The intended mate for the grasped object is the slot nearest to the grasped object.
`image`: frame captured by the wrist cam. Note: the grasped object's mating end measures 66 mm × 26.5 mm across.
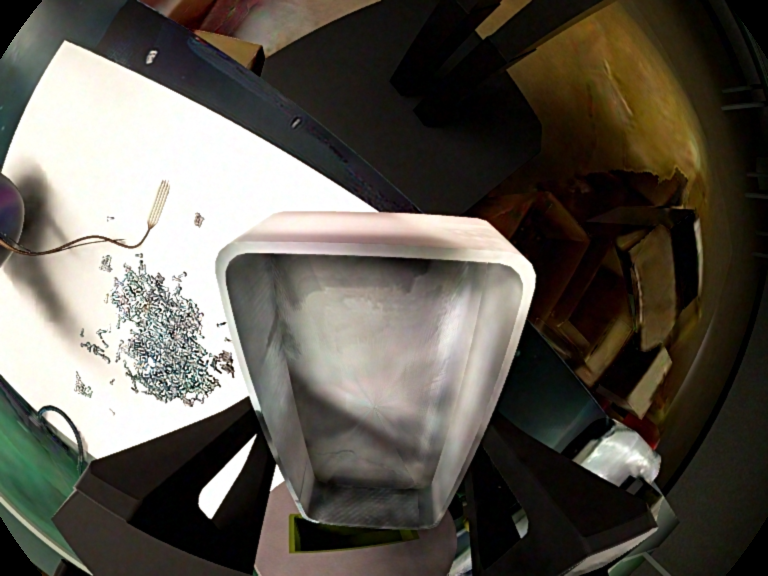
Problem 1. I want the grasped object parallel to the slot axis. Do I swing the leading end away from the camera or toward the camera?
toward
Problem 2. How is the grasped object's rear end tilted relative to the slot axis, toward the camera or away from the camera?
toward
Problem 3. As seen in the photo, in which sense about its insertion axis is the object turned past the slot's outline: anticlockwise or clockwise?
clockwise
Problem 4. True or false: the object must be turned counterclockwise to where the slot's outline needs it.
True
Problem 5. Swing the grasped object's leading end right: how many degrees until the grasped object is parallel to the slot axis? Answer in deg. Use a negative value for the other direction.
-1
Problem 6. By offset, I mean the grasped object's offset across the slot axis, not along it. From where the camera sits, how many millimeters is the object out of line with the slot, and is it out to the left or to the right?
11 mm, to the right
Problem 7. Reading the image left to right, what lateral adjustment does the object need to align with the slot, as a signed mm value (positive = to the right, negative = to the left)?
-11 mm
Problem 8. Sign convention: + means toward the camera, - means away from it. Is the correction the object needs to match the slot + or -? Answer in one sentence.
The correction is -.
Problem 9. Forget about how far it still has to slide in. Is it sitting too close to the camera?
Yes
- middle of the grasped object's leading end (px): (371,506)
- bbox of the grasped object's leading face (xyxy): [310, 480, 430, 529]
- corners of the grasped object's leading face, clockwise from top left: (318,480), (427,486), (430,529), (310,521)
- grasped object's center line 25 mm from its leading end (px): (371,486)
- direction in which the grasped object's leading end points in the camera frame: [-0.03, 0.89, 0.45]
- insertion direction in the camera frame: [-0.03, 0.98, 0.19]
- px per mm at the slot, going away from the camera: 1.3
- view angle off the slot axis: 34°
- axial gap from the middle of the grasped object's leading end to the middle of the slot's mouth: 29 mm
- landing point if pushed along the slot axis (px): (371,534)
